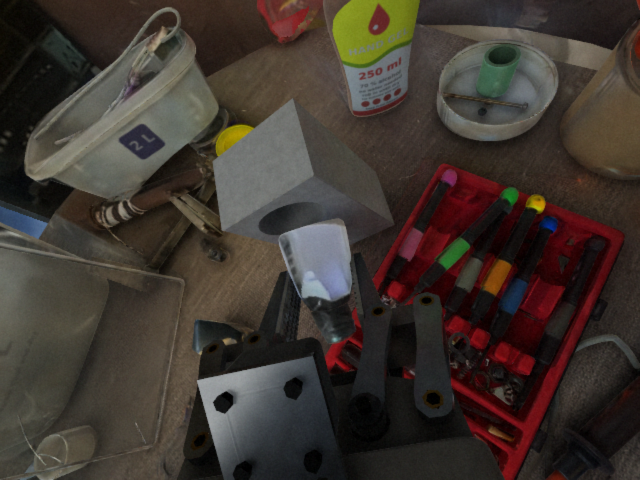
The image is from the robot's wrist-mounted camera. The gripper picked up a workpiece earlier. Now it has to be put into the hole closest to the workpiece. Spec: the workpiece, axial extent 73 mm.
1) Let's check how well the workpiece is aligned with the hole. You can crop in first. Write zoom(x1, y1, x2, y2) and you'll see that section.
zoom(160, 160, 420, 420)
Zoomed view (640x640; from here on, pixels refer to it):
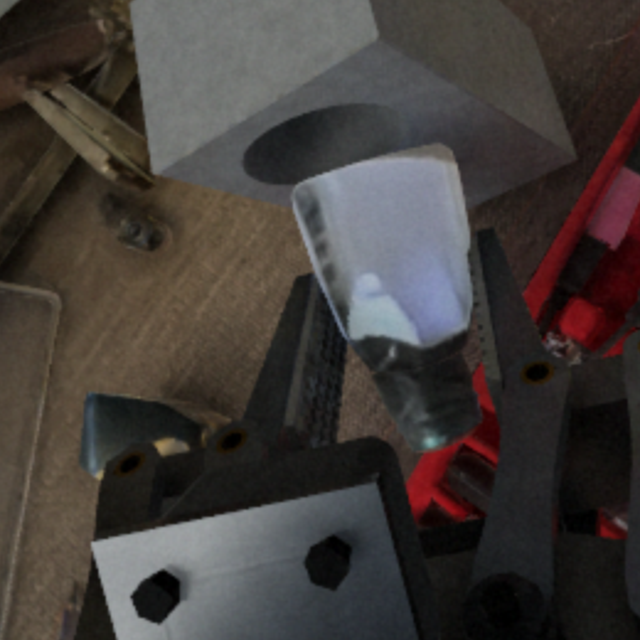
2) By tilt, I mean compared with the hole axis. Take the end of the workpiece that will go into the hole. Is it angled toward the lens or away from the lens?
Toward the lens
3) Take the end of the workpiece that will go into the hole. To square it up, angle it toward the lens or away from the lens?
Away from the lens
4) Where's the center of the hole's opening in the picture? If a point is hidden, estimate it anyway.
(325, 147)
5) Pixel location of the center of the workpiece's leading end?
(368, 165)
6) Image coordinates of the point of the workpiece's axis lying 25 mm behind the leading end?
(395, 260)
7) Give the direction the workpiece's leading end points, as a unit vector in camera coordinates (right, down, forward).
[-0.27, -0.96, 0.02]
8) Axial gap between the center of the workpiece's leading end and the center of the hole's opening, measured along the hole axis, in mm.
7.7 mm
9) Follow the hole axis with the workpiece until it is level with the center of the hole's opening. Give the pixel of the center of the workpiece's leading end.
(362, 138)
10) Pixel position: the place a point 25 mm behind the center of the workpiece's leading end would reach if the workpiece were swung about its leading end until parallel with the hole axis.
(391, 257)
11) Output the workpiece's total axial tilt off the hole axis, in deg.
19 deg
